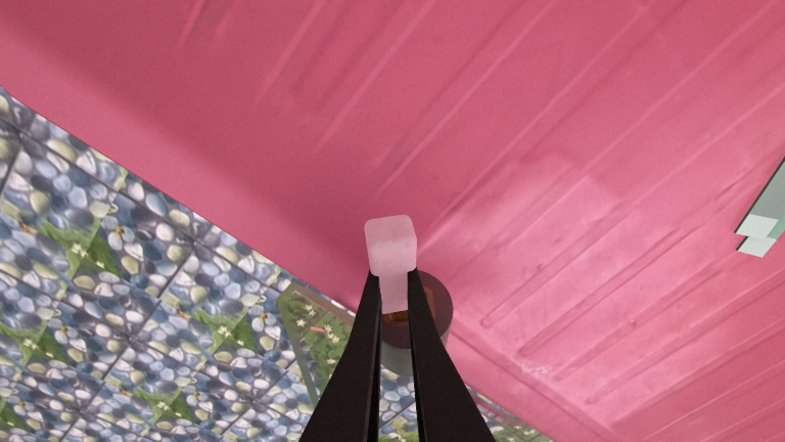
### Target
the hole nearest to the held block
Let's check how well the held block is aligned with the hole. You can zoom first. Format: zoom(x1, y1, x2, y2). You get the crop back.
zoom(300, 190, 450, 340)
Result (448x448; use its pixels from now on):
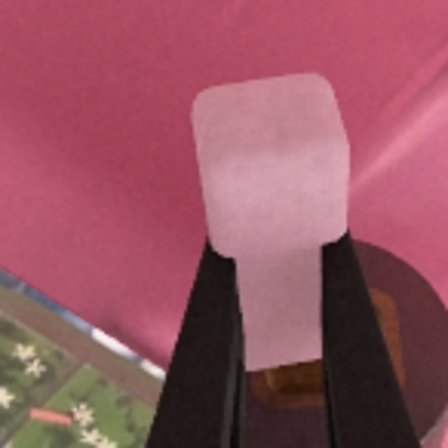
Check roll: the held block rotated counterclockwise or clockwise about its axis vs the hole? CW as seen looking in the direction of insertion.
counterclockwise
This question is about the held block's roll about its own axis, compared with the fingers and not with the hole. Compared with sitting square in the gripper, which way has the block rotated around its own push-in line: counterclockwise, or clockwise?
It has rotated counterclockwise, by 9 degrees.
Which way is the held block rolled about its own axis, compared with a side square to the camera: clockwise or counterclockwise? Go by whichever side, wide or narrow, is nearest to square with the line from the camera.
counterclockwise
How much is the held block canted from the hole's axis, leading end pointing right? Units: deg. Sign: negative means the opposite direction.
0
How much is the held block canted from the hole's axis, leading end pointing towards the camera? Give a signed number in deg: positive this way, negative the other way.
0
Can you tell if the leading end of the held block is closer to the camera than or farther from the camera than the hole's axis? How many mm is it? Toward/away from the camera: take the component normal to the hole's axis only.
0.6 mm closer
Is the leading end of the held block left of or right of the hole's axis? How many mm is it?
6.8 mm left
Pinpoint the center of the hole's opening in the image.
(325, 345)
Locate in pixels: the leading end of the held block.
(280, 328)
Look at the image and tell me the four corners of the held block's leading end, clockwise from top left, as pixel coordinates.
(222, 300), (323, 282), (342, 358), (234, 378)
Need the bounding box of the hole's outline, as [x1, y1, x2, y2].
[264, 298, 390, 395]
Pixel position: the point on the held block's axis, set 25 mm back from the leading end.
(275, 236)
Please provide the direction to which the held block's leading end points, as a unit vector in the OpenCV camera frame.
[0.03, 0.67, 0.74]
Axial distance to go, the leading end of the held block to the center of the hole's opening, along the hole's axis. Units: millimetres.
6.9 mm
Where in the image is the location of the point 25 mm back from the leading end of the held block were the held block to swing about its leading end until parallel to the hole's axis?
(274, 235)
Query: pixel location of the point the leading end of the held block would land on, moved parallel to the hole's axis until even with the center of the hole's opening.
(282, 350)
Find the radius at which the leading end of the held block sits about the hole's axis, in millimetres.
6.8
